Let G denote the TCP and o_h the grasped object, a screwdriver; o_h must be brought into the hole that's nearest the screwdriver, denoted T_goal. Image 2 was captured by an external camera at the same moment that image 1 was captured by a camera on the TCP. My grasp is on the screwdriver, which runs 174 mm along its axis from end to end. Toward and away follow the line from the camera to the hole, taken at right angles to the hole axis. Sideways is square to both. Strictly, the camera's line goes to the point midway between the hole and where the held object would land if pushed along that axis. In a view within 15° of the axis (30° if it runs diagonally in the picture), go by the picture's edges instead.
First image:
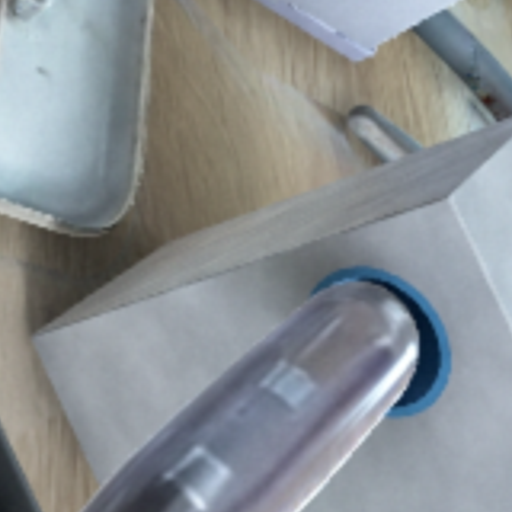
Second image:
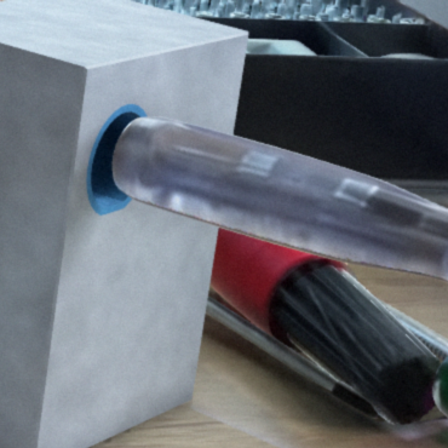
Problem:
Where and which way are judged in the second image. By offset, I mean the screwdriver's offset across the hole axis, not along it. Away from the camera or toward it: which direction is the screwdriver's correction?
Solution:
Away from the camera.

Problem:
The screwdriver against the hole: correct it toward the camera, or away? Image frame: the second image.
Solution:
away

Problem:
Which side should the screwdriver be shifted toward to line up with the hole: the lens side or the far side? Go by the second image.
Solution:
the far side

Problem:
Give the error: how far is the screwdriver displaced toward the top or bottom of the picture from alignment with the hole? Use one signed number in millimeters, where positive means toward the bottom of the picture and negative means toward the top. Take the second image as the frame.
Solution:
-1.9 mm

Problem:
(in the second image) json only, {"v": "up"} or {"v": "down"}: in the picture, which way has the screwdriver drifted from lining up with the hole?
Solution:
{"v": "up"}

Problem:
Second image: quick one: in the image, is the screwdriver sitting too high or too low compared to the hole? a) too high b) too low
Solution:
a
